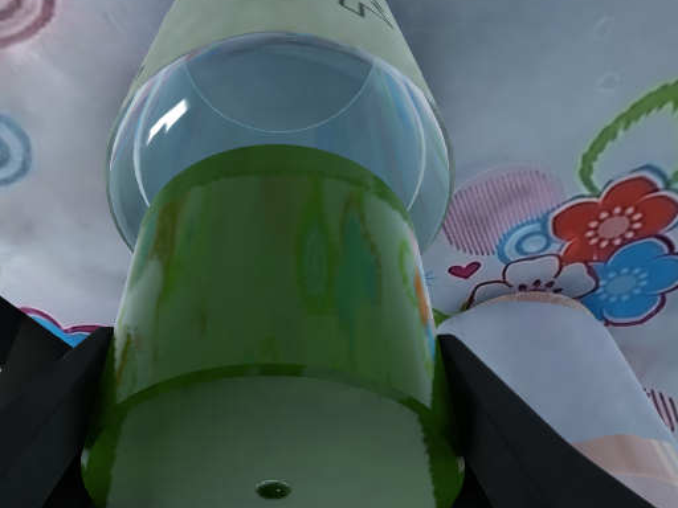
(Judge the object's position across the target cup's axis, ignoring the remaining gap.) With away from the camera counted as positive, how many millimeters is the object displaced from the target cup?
7.0 mm
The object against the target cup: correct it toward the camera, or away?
toward the camera
